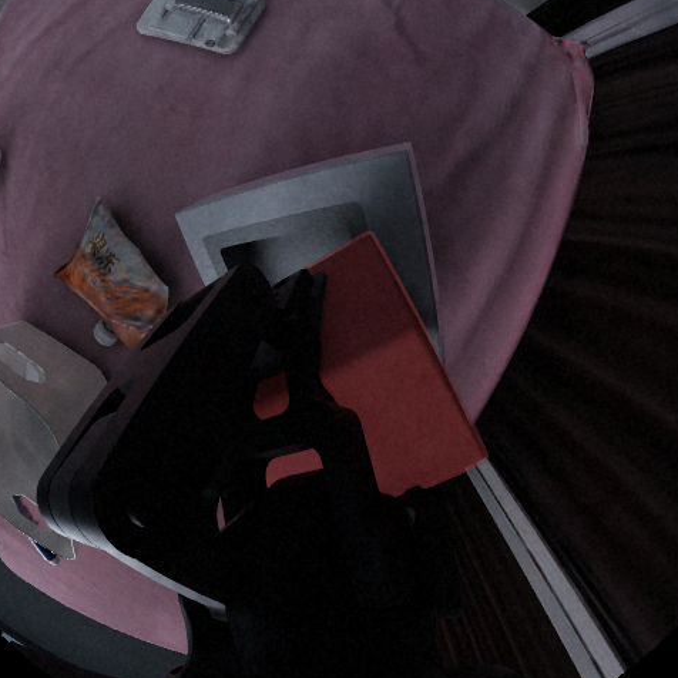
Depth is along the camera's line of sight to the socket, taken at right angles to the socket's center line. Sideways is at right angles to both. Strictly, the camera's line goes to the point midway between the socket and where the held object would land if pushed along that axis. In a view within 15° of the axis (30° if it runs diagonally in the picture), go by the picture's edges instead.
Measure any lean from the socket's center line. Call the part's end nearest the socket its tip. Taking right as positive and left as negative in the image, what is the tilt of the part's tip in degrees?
-15°

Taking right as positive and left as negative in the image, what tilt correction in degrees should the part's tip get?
15°

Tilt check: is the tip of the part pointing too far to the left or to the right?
left

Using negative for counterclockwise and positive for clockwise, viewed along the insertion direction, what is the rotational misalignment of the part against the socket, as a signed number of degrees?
-15°

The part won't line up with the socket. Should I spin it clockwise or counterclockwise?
Spin it 15° clockwise.

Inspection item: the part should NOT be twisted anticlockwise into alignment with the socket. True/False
True

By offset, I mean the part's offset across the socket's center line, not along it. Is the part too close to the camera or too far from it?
Too close

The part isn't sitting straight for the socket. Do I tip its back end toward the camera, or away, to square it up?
Away

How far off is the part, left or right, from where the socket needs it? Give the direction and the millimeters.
24 mm right
